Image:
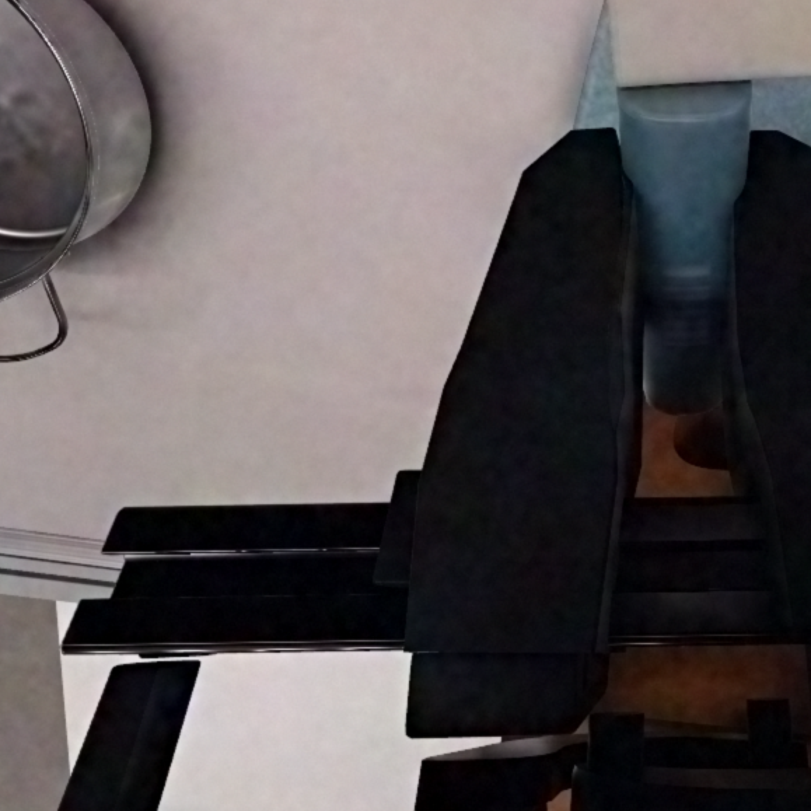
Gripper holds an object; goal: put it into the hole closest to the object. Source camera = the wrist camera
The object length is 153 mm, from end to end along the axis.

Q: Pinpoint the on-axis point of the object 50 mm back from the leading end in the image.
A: (683,208)
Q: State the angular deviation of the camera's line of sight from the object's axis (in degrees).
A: 27°
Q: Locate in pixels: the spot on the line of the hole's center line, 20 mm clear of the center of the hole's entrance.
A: (724,326)
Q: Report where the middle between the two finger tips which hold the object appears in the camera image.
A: (682,177)
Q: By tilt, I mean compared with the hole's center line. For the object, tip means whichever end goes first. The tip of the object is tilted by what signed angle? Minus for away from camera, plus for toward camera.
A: -26°
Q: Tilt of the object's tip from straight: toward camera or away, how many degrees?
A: Away, 26°
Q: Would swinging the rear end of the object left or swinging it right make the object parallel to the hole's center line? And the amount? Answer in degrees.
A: 0°
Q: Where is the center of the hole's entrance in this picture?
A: (721,434)
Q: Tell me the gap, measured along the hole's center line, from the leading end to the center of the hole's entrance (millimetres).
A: 2 mm
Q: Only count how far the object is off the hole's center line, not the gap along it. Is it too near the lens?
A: No
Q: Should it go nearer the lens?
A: Yes
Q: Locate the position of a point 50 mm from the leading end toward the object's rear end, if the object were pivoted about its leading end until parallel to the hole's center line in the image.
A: (687,123)
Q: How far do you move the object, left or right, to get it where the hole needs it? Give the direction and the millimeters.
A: 6 mm right
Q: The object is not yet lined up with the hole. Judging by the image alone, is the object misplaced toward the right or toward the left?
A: Toward the left
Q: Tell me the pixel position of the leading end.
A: (684,412)
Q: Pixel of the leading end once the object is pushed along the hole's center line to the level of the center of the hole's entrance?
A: (684,424)
